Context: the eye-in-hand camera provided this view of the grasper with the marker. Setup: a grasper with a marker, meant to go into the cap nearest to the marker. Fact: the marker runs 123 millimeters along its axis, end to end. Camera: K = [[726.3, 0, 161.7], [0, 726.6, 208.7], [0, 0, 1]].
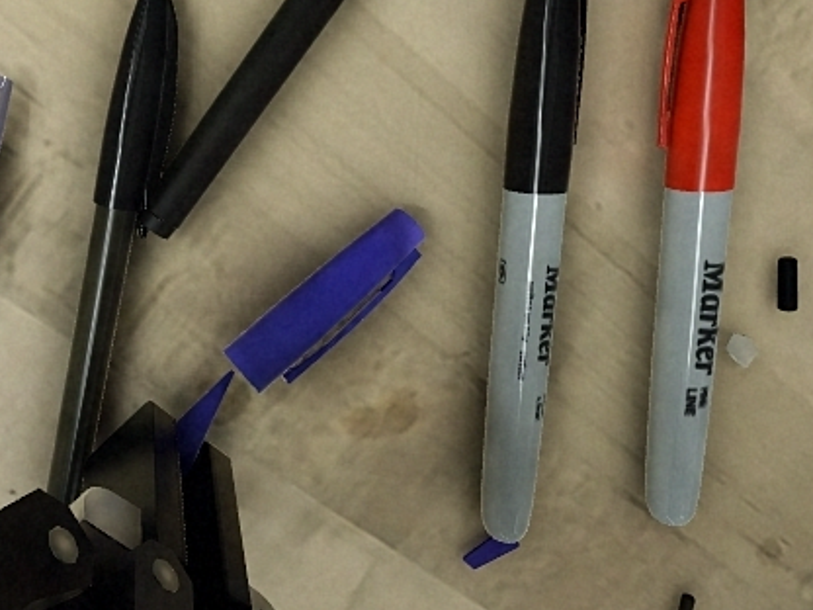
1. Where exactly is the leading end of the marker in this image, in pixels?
(232, 370)

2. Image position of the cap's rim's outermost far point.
(240, 372)

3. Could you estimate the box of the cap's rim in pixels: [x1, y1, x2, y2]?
[226, 355, 255, 389]

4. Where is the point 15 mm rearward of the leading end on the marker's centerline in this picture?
(189, 431)

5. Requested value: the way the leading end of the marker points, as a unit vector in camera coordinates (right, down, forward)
[0.60, -0.79, 0.13]

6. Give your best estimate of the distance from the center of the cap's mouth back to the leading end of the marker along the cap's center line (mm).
1 mm

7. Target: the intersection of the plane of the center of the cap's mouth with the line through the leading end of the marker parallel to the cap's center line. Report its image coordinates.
(236, 367)

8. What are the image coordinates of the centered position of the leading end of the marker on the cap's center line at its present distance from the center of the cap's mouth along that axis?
(237, 375)

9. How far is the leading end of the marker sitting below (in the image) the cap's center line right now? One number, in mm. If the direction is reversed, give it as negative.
-1

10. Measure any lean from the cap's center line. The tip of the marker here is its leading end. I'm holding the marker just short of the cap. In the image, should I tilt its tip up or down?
Down

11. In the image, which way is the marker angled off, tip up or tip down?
Tip up
